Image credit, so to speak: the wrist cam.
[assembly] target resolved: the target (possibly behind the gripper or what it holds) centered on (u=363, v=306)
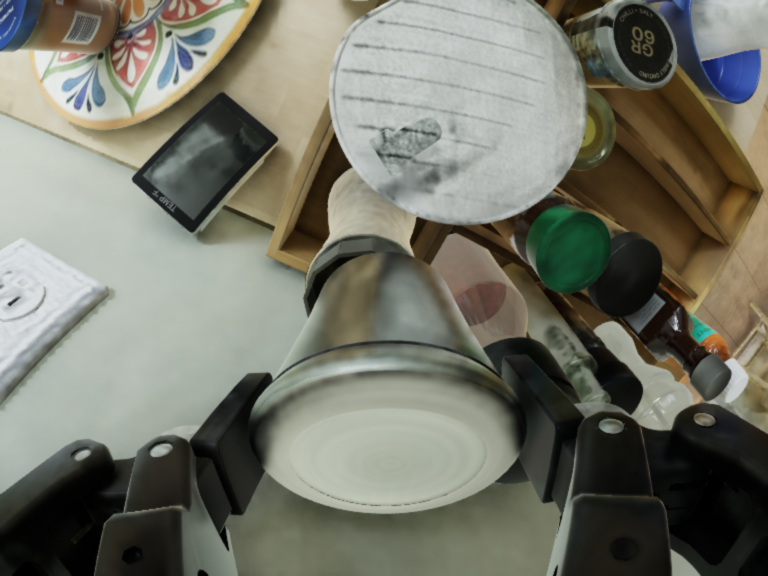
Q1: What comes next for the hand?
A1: Tilt the held object's tail end 4° closer to the camera, pivoting on its leading end. Move the held object 8 mm left. Then slide it straight on.

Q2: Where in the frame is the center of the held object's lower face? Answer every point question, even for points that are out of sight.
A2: [385, 312]

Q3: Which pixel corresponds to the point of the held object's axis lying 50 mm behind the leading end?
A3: [387, 429]

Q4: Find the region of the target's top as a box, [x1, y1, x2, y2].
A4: [303, 250, 422, 353]

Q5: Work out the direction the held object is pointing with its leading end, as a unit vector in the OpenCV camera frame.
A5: [-0.01, -0.53, 0.85]

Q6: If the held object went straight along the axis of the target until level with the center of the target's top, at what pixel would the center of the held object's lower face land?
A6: [385, 307]
